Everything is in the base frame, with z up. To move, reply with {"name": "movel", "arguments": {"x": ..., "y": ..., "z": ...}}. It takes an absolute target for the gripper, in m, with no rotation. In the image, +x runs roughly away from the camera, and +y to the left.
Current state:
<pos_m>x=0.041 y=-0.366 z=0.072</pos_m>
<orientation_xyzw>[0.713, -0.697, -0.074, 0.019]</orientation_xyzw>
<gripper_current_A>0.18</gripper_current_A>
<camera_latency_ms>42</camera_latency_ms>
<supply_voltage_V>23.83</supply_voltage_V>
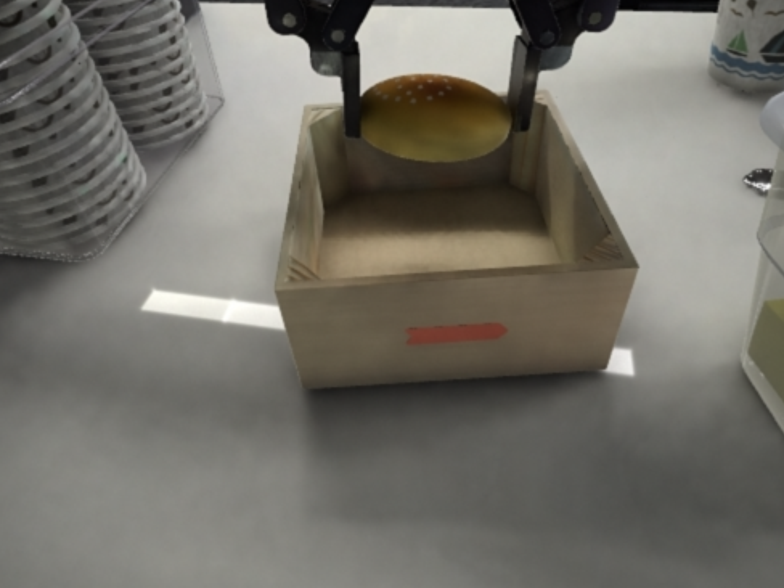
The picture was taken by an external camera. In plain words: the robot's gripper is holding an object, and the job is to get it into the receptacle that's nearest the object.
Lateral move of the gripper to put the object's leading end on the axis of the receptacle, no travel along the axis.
{"name": "movel", "arguments": {"x": 0.026, "y": -0.367, "z": 0.072}}

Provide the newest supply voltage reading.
23.83 V
